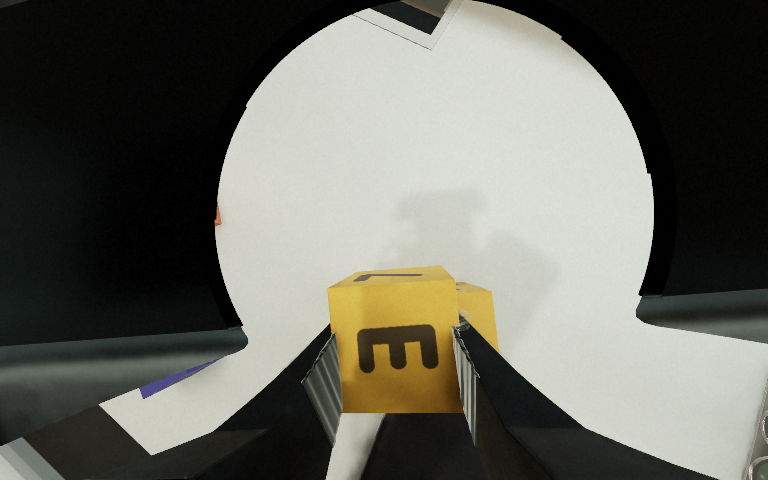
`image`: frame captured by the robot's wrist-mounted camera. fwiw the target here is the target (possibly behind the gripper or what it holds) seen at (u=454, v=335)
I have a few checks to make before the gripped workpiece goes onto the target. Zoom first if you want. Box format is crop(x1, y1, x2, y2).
crop(240, 130, 590, 480)
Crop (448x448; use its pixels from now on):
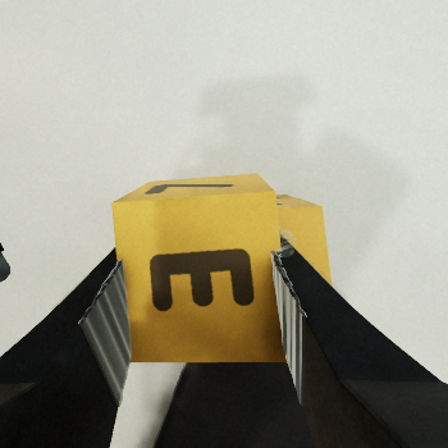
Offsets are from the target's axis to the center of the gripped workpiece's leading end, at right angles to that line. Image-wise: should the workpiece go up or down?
Down
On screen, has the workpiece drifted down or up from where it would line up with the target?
Up
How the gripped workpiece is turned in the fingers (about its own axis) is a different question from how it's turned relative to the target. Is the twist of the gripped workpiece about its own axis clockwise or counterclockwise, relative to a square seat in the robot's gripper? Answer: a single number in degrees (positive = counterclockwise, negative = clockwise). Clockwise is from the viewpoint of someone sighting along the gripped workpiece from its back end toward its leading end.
-1
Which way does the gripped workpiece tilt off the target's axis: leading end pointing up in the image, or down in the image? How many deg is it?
6 deg up
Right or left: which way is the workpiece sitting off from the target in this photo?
left
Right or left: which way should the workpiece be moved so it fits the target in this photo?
right
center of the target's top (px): [273, 262]
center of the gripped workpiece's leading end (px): [207, 231]
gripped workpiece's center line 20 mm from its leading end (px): [204, 246]
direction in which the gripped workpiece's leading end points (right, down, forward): [0.13, 0.00, 0.99]
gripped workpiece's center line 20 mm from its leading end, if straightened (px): [204, 241]
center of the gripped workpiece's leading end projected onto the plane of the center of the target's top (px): [208, 227]
